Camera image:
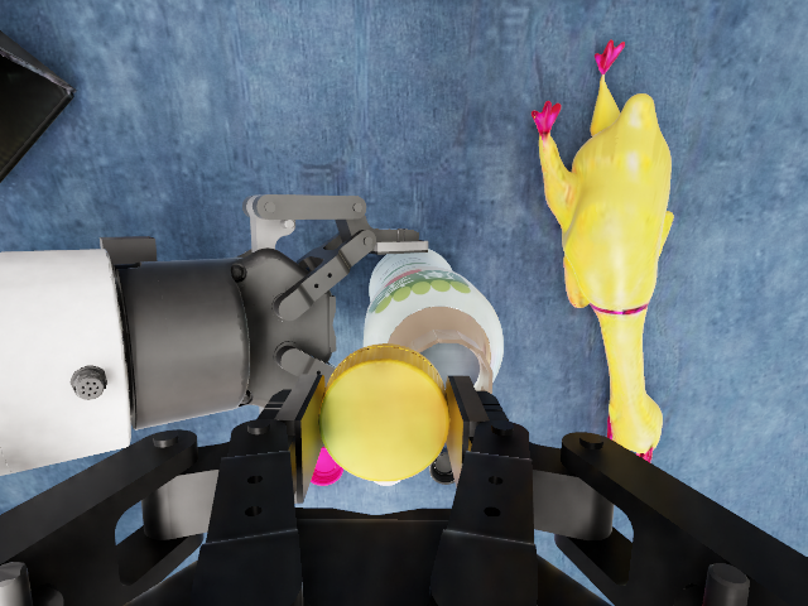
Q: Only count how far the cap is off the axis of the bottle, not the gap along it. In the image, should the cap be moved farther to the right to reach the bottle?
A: Yes
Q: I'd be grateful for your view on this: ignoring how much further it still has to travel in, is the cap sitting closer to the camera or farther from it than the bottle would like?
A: closer
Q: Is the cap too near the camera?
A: Yes
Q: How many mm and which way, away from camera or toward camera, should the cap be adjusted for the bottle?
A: 5.5 mm away from the camera.
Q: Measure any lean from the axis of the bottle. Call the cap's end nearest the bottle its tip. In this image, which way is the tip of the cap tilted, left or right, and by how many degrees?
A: Right, 3 degrees
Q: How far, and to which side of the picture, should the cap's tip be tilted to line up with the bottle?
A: 3° to the left
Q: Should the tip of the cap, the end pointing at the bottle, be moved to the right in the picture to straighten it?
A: No
